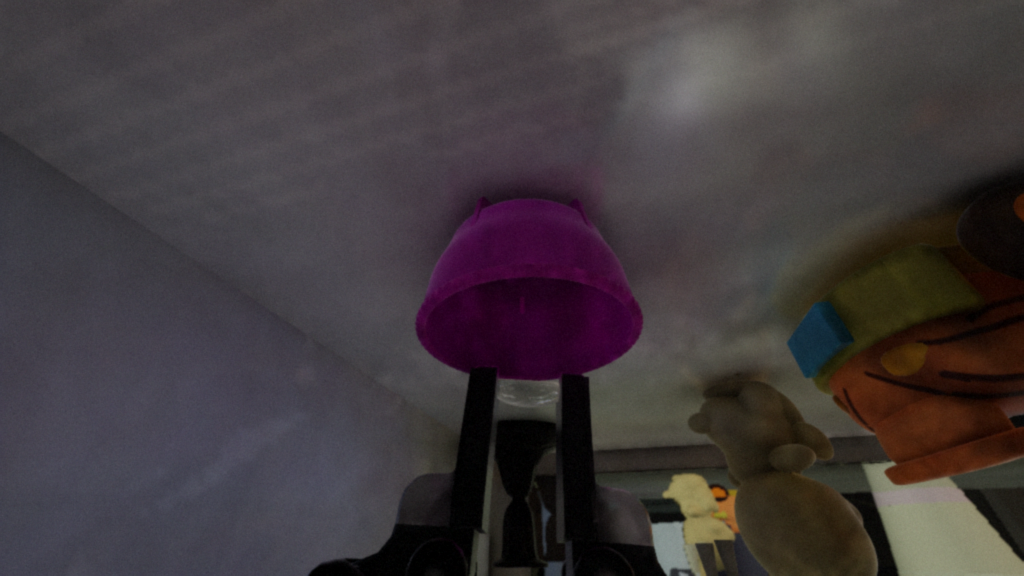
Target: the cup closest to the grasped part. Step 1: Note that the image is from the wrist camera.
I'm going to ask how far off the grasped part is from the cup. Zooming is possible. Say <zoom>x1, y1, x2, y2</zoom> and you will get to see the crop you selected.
<zoom>260, 120, 660, 520</zoom>
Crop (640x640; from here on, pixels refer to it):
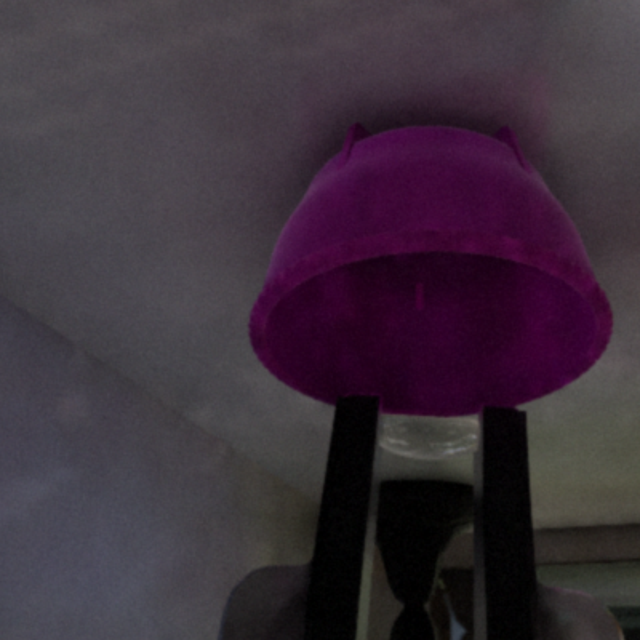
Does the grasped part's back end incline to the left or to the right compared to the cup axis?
Left
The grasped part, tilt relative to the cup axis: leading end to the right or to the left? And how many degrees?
Right, 4 degrees
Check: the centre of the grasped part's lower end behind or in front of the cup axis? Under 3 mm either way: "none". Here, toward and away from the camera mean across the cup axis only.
Behind
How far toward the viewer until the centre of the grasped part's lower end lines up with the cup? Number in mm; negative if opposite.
15.4
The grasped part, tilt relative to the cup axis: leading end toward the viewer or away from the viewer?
Toward
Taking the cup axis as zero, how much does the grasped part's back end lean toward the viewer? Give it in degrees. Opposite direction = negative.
-22
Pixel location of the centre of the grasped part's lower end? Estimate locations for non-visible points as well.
[428, 416]
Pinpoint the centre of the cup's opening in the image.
[429, 352]
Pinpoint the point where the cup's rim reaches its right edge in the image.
[594, 349]
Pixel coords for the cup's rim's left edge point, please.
[267, 356]
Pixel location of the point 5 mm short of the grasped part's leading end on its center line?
[427, 444]
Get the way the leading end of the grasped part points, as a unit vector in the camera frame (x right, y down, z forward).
[0.06, -0.97, 0.25]
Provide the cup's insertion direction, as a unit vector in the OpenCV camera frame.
[0.00, -0.81, 0.59]
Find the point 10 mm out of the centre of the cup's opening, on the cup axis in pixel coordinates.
[431, 409]
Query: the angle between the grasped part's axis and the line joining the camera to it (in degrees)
90 degrees
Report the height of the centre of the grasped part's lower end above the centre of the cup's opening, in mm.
5.0 mm
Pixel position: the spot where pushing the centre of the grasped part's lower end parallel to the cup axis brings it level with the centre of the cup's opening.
[427, 391]
